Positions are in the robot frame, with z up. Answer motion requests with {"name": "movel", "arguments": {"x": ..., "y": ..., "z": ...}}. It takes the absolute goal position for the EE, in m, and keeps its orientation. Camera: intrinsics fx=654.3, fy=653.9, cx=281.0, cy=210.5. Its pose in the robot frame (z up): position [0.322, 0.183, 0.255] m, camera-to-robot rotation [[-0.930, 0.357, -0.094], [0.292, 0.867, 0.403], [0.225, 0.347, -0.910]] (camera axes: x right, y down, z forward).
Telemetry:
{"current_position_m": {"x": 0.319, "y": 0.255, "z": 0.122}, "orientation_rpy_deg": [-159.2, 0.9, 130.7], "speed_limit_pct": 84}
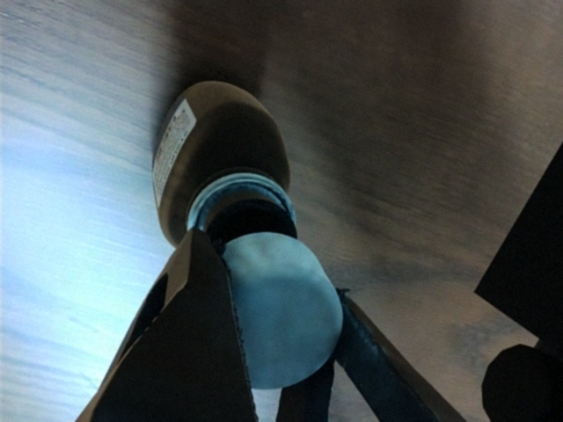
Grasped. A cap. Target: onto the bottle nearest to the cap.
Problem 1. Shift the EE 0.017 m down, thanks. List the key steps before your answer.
Now at {"x": 0.319, "y": 0.255, "z": 0.122}
Move by {"x": 0.000, "y": 0.000, "z": -0.017}
x: 0.319 + 0.000 = 0.319
y: 0.255 + 0.000 = 0.255
z: 0.122 - 0.017 = 0.105
Answer: {"name": "movel", "arguments": {"x": 0.319, "y": 0.255, "z": 0.105}}
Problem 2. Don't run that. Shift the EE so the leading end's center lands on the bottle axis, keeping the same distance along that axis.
{"name": "movel", "arguments": {"x": 0.316, "y": 0.254, "z": 0.122}}
